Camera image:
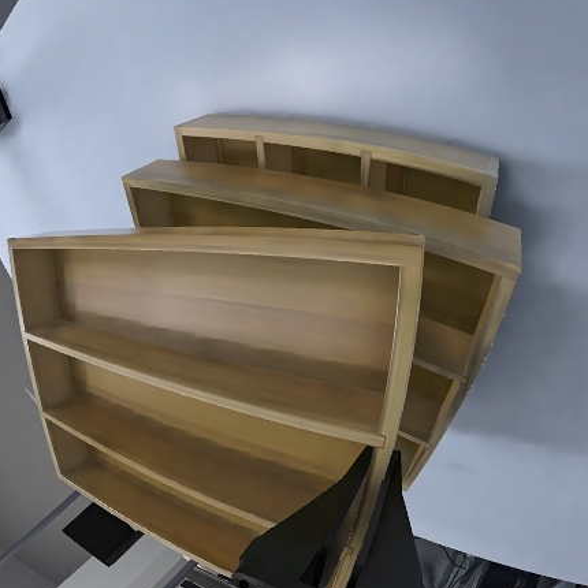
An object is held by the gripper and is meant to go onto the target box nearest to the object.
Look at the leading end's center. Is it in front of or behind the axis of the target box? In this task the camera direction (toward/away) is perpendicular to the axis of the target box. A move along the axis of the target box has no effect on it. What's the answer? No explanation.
Behind
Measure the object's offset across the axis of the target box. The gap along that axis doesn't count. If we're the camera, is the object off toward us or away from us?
away from us
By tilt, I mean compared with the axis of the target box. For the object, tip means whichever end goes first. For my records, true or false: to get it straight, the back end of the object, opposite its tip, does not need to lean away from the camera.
False
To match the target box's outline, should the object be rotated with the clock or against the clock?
with
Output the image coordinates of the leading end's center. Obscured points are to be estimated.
(188, 398)
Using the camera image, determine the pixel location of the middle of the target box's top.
(277, 344)
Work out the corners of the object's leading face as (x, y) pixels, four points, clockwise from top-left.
(51, 231), (425, 236), (353, 572), (89, 457)
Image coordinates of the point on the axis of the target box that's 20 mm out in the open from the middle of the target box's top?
(261, 363)
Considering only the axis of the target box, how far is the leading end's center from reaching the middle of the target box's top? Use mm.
67.0 mm
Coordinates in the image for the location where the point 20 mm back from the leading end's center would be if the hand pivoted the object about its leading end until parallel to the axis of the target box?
(166, 419)
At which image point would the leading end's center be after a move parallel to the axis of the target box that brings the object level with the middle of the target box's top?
(250, 335)
